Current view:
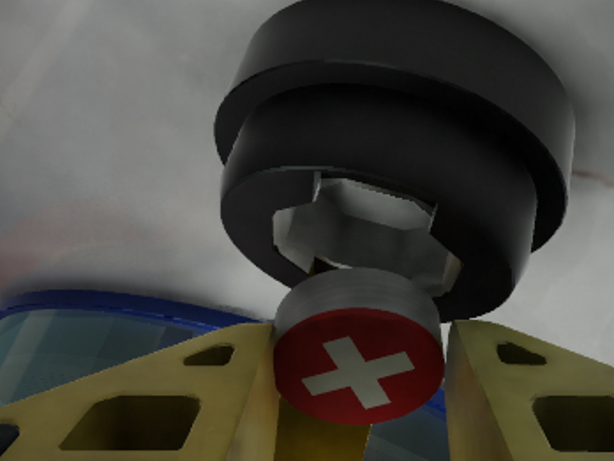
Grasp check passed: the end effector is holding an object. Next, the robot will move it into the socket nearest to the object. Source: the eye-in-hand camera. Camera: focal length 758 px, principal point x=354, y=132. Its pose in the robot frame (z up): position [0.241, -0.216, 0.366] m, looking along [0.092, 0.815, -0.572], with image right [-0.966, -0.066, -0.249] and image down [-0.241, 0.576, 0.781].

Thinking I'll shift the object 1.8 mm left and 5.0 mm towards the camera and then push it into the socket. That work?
Not yet. Tilt the object's back end 12 degrees left and 21 degrees away from the camera, pivoting on its leading end. Then make that move, and push it straight in.
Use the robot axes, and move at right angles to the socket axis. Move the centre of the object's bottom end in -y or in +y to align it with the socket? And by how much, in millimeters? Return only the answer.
-y, 5.1 mm
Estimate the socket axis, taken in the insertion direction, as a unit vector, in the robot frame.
[0.00, 0.00, -1.00]
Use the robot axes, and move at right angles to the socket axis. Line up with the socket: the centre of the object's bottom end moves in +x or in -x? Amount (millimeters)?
+x, 1.6 mm
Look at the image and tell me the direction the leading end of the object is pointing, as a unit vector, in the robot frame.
[0.21, 0.34, -0.92]
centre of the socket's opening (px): x=363, y=250
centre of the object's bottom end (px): x=357, y=324
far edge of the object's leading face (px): x=348, y=376
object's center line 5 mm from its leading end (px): x=357, y=354
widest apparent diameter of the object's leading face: 164 px
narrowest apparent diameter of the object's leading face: 111 px
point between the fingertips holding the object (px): x=357, y=347
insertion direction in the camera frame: [0.25, -0.78, 0.57]
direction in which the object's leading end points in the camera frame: [0.00, -0.57, 0.82]
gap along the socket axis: 8.3 mm
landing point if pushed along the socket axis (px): x=371, y=269
